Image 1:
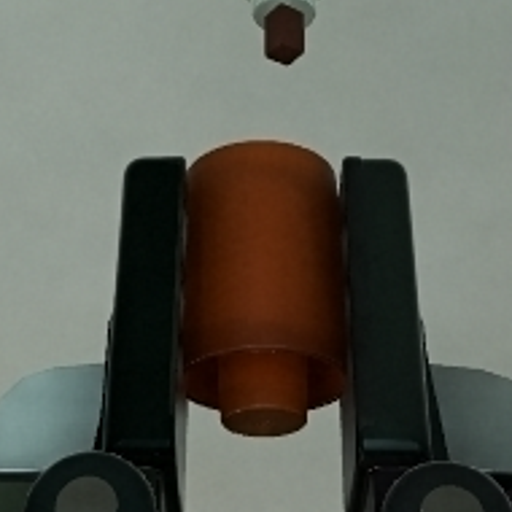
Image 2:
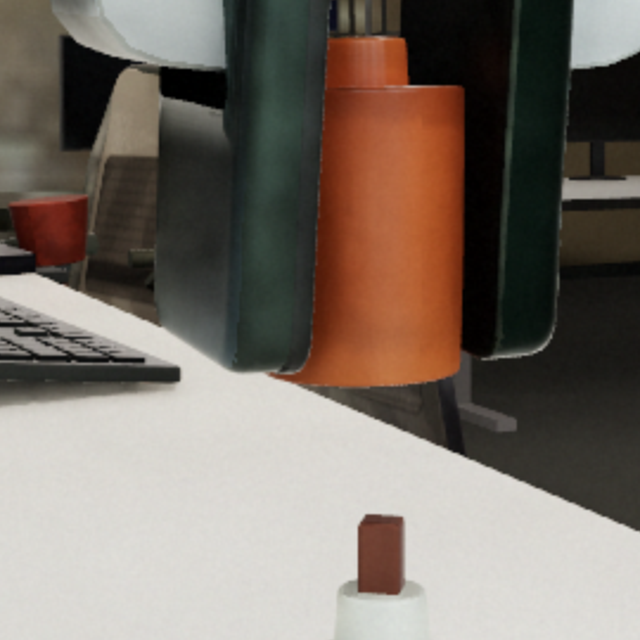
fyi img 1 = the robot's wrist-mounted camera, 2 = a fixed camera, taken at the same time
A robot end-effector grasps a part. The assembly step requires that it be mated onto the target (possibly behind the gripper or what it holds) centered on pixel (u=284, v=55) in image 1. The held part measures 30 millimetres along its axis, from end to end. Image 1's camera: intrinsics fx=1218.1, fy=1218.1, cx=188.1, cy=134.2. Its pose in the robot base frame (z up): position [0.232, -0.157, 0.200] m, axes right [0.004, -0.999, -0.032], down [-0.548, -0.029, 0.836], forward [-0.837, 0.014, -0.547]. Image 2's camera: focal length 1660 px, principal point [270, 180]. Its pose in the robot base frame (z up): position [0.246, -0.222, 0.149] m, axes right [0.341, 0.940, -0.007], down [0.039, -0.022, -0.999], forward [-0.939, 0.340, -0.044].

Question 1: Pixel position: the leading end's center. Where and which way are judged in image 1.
[260, 180]
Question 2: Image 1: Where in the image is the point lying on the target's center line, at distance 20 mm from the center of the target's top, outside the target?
[286, 202]
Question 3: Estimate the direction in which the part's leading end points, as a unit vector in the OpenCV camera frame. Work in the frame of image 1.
[0.02, -0.84, 0.55]
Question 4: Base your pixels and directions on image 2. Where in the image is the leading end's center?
[360, 370]
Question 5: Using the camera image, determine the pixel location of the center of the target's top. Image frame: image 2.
[381, 518]
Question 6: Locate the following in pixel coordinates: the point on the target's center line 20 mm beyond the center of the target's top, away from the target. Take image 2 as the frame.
[380, 285]
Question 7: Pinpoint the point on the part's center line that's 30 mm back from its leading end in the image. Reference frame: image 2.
[354, 41]
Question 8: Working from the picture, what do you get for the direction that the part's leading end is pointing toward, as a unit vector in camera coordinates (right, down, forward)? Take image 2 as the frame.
[0.02, 1.00, 0.05]
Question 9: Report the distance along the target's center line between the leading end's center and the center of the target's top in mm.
11.1 mm
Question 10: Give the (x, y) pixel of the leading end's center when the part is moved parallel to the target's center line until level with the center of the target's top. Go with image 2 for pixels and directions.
[360, 491]
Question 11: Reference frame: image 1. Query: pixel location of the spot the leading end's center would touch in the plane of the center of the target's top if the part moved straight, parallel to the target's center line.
[259, 103]
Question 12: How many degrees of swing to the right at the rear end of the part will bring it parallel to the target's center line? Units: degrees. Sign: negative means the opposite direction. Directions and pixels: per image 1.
-1
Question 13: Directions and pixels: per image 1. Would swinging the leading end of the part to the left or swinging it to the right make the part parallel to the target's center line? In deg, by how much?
Right, 1°
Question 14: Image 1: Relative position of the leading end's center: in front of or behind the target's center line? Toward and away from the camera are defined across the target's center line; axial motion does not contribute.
Behind
